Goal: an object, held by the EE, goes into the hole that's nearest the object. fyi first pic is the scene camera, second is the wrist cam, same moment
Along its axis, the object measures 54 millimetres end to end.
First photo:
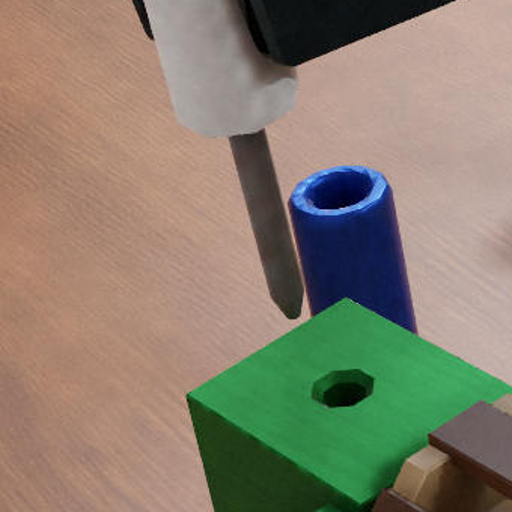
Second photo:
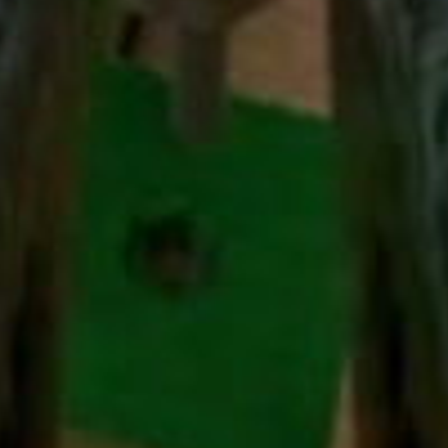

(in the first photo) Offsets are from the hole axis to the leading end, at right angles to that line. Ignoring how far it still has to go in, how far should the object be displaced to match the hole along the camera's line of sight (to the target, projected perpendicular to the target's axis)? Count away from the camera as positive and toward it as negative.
+1.3 mm

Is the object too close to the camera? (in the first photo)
Yes.

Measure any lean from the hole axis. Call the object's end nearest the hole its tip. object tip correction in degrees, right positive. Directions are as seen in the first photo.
-2

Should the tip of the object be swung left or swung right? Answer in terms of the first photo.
It should be swung left.

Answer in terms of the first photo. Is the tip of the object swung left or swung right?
It's swung right.

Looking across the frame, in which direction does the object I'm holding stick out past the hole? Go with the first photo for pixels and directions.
To the left.

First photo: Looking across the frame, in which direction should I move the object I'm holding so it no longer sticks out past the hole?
To the right.

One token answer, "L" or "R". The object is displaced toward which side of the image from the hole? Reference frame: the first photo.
L

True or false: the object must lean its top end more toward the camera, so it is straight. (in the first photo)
False
